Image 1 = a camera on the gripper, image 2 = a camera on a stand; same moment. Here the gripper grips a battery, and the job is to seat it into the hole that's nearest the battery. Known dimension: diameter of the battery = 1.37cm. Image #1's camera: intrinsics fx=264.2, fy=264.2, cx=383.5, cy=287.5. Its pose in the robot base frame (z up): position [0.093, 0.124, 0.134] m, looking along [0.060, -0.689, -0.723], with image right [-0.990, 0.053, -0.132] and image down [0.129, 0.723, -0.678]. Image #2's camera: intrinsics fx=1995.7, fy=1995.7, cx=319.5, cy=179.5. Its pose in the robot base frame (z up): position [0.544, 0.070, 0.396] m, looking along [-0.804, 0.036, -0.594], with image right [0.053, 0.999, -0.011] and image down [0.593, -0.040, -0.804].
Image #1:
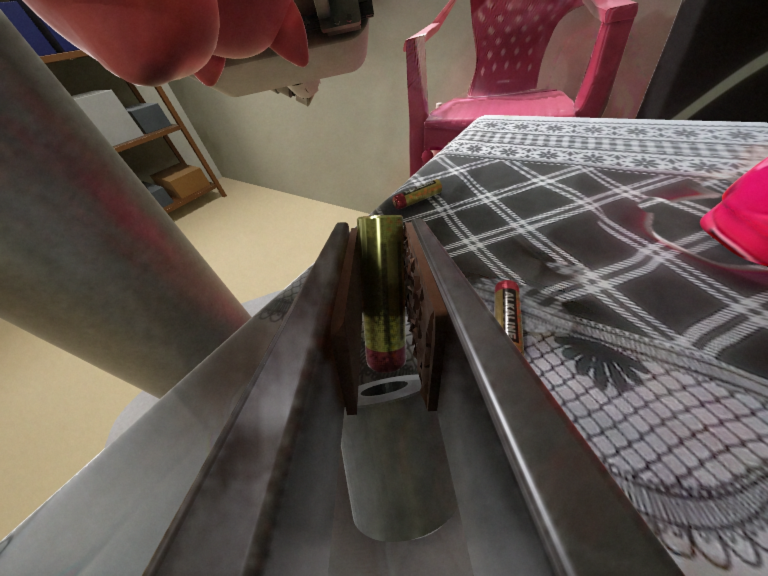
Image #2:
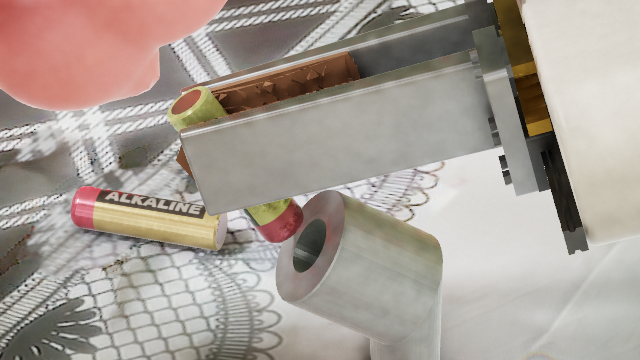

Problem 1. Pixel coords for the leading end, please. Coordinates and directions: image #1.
[386, 366]
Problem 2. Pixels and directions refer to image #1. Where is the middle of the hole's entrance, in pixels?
[384, 388]
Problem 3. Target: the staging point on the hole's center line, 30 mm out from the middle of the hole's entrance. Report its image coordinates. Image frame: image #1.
[367, 302]
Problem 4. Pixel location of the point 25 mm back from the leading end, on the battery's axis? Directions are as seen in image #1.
[383, 297]
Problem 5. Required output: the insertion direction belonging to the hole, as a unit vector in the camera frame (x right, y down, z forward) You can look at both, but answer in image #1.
[0.20, 0.97, -0.15]
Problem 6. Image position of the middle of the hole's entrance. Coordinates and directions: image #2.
[309, 245]
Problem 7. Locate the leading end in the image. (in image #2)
[288, 231]
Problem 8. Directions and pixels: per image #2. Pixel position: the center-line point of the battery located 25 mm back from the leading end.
[238, 168]
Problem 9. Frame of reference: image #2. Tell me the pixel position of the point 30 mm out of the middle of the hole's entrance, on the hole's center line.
[220, 205]
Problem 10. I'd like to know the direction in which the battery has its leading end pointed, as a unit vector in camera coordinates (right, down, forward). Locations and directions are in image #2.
[0.55, 0.71, 0.44]
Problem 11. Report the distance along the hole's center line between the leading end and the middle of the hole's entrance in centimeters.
0.67 cm
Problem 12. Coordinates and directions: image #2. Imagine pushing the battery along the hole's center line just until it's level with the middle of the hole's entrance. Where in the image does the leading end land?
[308, 240]
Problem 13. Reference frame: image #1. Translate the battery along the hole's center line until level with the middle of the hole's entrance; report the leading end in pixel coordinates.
[390, 386]
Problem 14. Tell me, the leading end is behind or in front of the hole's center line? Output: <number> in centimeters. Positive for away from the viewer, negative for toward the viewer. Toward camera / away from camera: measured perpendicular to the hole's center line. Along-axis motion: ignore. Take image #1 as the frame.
-0.02
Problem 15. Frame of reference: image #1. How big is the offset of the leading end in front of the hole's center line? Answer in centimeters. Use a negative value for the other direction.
0.02
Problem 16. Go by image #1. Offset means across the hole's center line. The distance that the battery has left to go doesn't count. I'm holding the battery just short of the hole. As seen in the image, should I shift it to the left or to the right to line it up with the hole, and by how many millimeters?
To the left, 2.2 mm
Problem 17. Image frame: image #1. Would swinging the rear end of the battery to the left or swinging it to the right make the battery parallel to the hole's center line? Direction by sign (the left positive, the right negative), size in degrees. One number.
8
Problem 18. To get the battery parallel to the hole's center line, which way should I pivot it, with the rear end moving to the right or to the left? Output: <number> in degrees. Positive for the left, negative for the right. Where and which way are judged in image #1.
8
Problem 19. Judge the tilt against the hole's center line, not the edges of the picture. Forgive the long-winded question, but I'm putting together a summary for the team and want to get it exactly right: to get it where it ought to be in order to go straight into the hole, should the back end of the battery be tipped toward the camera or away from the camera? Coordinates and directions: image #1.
Away
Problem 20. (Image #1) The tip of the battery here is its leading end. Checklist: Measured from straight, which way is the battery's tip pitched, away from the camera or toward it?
The tip is pitched 24° away from the camera.
